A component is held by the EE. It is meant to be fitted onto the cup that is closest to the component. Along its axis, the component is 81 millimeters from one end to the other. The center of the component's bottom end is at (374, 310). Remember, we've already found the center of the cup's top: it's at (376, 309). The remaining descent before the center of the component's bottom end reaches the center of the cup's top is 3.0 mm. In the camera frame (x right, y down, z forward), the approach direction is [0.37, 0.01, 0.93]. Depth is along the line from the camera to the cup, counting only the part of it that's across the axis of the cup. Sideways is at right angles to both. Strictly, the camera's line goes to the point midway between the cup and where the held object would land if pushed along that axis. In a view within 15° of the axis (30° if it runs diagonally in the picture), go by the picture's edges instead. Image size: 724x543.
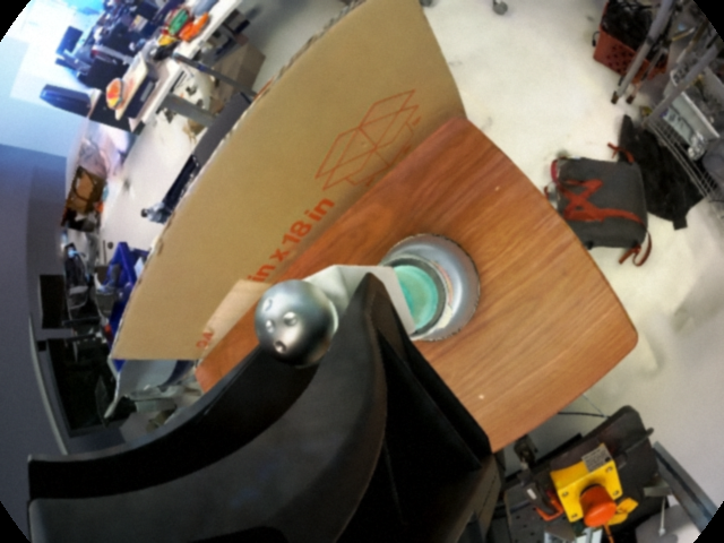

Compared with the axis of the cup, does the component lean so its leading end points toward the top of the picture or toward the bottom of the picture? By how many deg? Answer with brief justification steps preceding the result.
Leading end at (374, 310)
50 mm back along its center line: (326, 318)
If it were straight, that would be at (329, 326)
The difference has a component of 8.5 px toward the top of the picture
At about 2.77 px/mm, that's 8.5 / 2.77 = 3.1 mm
Its rear end leans asin(3.1 / 50) = 4° that way, so its leading end points toward the bottom of the picture
Final answer: 4° down
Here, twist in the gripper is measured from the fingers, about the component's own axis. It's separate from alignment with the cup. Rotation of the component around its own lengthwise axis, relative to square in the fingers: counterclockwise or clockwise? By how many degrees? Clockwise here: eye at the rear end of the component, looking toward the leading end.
1° clockwise
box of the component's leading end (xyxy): [335, 265, 417, 351]
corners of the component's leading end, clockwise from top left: (335, 290), (393, 265), (417, 331), (356, 351)
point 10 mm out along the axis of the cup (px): (370, 311)
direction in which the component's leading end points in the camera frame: [0.39, 0.06, 0.92]
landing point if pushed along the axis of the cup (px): (376, 309)
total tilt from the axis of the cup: 4°
